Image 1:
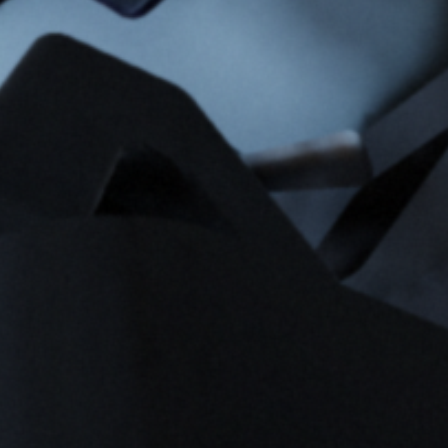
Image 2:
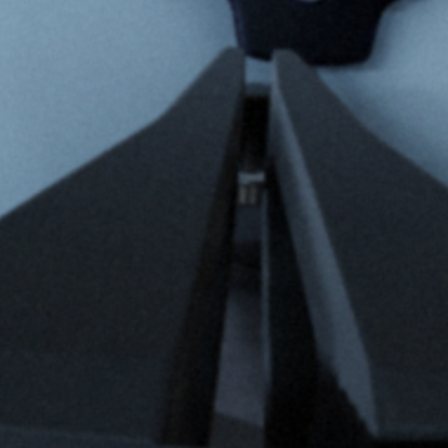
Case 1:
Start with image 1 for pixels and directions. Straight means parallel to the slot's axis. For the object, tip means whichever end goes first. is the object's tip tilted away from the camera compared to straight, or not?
no
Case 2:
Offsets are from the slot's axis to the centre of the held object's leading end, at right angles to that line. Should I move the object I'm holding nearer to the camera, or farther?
I should move it nearer.
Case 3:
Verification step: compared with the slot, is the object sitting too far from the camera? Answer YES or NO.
YES
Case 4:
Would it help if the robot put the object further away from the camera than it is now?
No
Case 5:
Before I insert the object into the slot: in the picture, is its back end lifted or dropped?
Lifted
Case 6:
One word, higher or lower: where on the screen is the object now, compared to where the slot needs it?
lower
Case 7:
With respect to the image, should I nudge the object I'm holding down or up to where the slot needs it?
up
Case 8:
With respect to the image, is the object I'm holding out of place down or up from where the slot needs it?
down
